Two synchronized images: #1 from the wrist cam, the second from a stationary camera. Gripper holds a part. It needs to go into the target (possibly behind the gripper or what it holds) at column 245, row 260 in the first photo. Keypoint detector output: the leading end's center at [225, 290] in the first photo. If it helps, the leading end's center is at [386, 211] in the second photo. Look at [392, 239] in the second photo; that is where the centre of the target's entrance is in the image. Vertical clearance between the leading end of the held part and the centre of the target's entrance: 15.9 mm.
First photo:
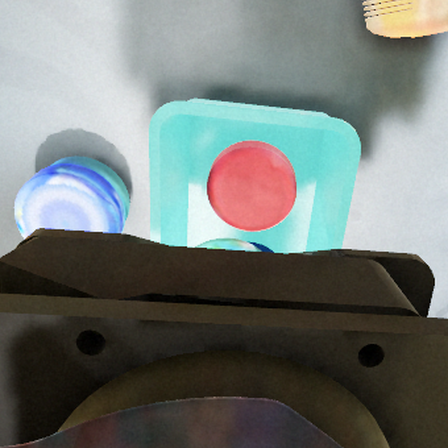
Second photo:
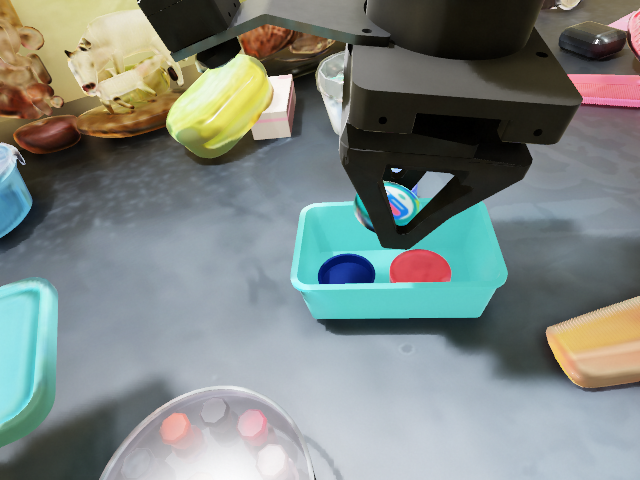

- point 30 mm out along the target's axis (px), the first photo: [240, 309]
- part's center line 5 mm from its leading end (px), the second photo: [389, 204]
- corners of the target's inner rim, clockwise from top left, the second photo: [306, 207], [477, 199], [503, 280], [295, 285]
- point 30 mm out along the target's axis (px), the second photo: [392, 196]
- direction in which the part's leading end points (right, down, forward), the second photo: [-0.15, 0.65, 0.75]
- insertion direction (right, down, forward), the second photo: [0.12, 0.71, 0.70]
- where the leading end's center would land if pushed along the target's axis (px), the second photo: [386, 232]
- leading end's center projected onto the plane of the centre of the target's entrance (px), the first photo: [229, 266]

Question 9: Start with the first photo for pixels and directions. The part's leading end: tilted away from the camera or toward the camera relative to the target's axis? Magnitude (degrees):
away, 16 degrees

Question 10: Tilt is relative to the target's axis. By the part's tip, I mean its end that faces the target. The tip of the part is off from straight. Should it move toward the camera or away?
toward

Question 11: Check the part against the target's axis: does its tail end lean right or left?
right

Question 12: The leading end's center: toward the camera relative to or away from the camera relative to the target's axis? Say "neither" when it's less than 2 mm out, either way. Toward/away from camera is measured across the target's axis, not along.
away

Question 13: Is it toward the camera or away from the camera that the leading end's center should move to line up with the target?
toward
